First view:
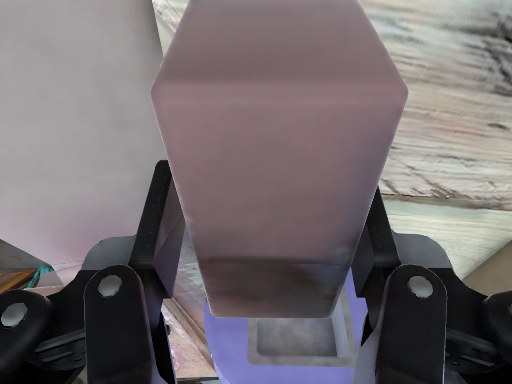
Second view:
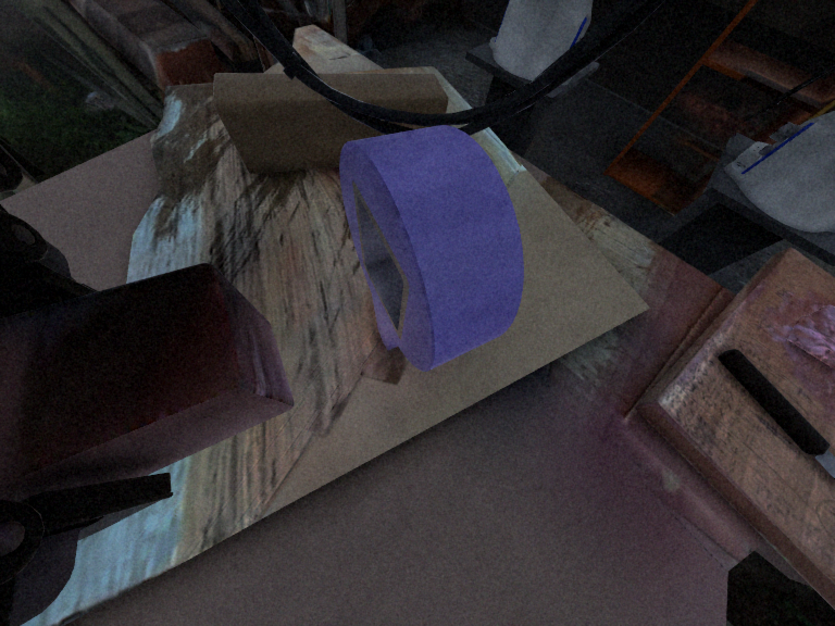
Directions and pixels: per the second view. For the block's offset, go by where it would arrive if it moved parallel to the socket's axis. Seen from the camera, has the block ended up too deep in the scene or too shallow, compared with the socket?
Too shallow

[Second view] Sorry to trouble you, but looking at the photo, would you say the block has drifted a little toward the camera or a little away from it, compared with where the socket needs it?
toward

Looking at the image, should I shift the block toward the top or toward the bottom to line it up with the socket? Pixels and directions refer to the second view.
Shift it toward the top of the image.
